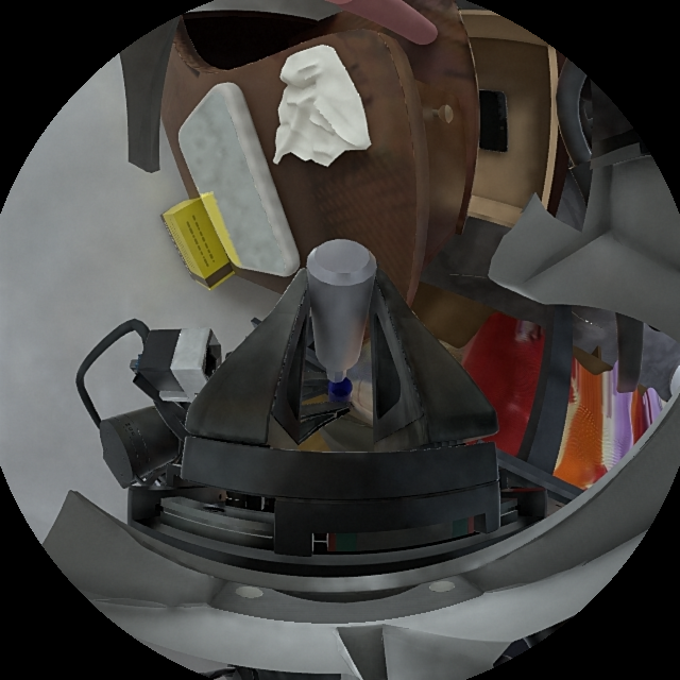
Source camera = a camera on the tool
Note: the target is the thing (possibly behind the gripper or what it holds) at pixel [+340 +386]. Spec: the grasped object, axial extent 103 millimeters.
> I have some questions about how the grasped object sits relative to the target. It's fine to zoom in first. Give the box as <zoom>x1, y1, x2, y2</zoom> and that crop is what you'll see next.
<zoom>280, 320, 390, 430</zoom>
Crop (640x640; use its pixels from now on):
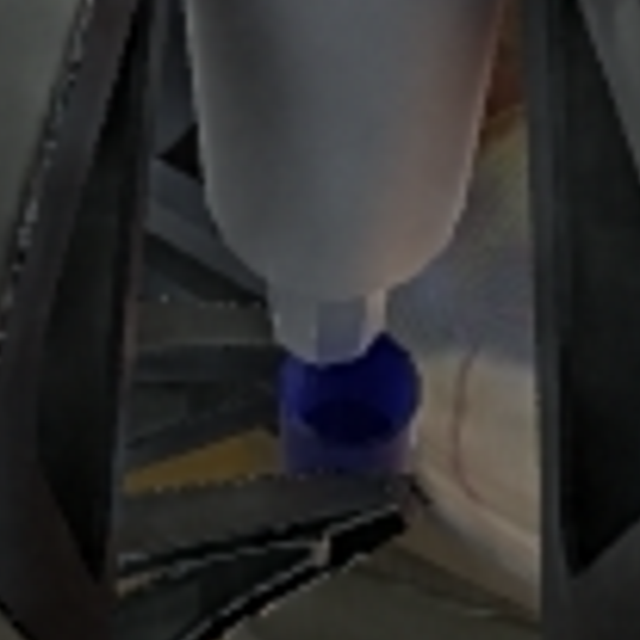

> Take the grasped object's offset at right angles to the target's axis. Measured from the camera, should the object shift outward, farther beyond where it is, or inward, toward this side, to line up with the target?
Inward

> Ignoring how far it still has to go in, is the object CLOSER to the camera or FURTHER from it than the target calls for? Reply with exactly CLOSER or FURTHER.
FURTHER

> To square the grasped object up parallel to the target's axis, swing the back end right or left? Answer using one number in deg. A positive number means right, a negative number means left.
0

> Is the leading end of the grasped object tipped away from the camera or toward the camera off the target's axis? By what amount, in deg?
Away, 5°

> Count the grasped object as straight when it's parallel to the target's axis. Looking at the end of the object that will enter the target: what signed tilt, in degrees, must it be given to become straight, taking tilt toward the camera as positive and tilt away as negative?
5°

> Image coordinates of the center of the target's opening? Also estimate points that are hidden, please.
[350, 386]

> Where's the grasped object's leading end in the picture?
[326, 313]

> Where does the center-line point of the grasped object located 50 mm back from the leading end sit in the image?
[335, 87]

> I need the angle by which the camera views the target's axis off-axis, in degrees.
26°

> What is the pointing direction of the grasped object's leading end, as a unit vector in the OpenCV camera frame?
[-0.03, 0.53, 0.85]

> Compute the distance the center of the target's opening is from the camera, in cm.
18.3 cm

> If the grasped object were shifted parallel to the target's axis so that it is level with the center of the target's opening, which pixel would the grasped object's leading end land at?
[324, 356]
